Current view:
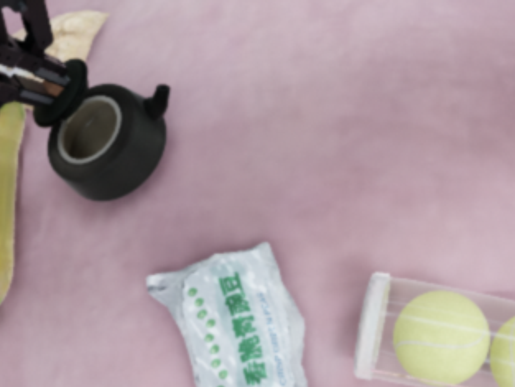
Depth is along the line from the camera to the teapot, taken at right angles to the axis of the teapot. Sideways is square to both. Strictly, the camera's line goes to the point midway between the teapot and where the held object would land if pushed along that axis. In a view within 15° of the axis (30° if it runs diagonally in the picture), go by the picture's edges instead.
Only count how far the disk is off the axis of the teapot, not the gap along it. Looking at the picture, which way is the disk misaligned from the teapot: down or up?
Up
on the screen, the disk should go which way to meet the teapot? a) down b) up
a
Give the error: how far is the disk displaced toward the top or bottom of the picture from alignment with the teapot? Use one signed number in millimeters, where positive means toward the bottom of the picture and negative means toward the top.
-11.1 mm
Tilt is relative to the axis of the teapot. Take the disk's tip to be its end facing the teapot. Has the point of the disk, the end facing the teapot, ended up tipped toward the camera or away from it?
Toward the camera
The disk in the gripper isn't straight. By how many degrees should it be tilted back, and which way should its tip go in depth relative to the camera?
14.2°, tip away from the camera
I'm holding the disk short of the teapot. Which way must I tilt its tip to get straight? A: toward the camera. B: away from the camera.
B
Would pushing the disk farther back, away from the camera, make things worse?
Yes
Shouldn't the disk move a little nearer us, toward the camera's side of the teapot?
Yes
